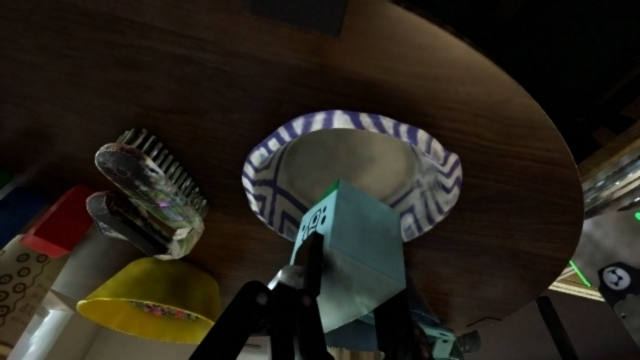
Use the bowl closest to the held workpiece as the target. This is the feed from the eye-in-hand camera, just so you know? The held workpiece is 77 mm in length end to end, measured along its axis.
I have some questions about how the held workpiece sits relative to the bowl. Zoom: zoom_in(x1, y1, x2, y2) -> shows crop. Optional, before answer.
zoom_in(170, 20, 500, 350)
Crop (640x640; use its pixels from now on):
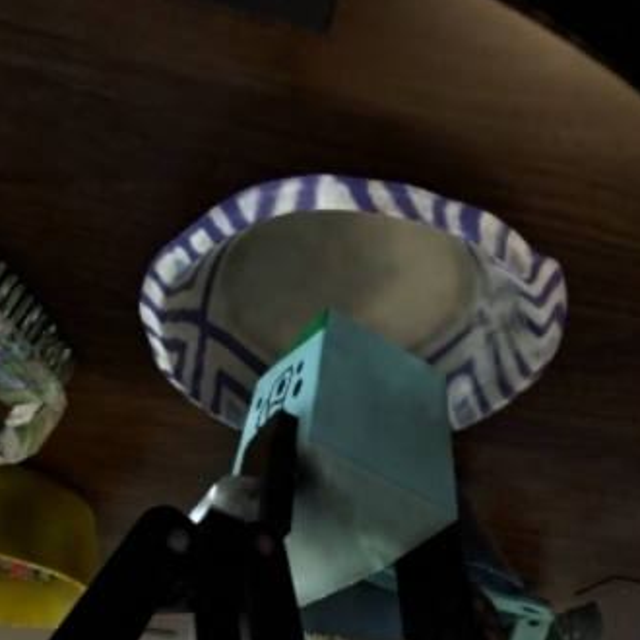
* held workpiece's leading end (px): [346, 376]
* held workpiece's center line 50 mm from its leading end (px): [333, 502]
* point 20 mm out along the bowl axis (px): [346, 399]
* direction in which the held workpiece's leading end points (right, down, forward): [0.16, -0.67, 0.73]
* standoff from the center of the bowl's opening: 5.1 mm
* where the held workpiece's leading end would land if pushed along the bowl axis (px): [346, 365]
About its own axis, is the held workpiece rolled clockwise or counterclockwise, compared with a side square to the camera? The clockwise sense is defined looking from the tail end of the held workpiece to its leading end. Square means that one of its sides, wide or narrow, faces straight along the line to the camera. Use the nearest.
clockwise
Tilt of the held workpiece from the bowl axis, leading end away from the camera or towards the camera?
away
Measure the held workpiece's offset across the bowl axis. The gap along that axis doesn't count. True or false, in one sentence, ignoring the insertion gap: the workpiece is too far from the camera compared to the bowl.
True, it is too far from the camera.
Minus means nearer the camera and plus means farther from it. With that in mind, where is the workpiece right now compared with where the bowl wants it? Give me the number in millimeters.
+6.7 mm
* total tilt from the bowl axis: 6°
